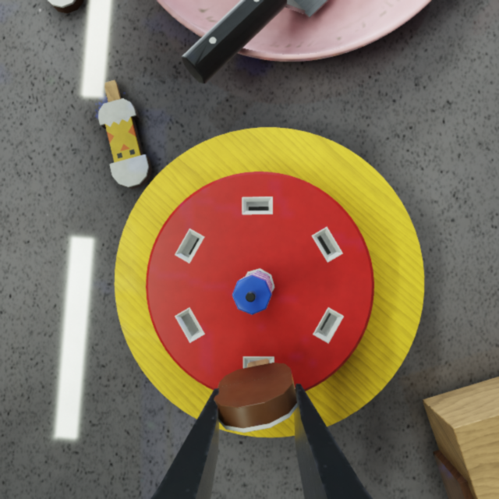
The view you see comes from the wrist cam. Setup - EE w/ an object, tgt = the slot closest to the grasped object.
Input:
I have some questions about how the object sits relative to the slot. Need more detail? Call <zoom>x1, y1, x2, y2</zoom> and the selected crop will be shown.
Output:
<zoom>200, 320, 300, 420</zoom>
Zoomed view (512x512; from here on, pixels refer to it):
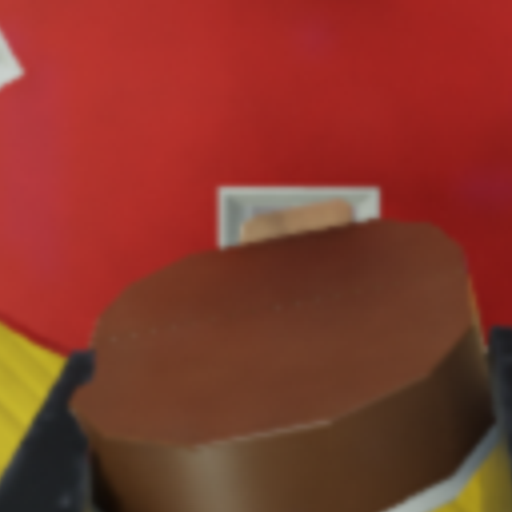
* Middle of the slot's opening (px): (299, 233)
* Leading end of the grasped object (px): (300, 213)
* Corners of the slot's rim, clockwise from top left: (231, 199), (366, 200), (367, 268), (231, 266)
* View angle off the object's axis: 19°
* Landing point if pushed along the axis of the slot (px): (304, 181)
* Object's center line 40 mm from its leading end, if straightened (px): (280, 377)

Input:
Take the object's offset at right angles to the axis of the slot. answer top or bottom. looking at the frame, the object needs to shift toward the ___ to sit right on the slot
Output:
bottom

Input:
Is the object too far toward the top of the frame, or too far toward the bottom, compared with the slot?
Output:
Too far toward the top

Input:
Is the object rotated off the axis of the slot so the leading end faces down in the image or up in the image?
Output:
Up

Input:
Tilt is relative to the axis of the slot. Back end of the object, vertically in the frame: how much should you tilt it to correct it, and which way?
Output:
5°, up

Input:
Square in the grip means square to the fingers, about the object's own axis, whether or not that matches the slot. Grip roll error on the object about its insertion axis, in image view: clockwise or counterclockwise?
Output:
counterclockwise

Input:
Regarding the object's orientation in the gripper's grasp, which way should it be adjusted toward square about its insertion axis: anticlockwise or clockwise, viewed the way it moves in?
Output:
Clockwise

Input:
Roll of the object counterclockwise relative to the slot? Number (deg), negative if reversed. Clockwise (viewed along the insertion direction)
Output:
12
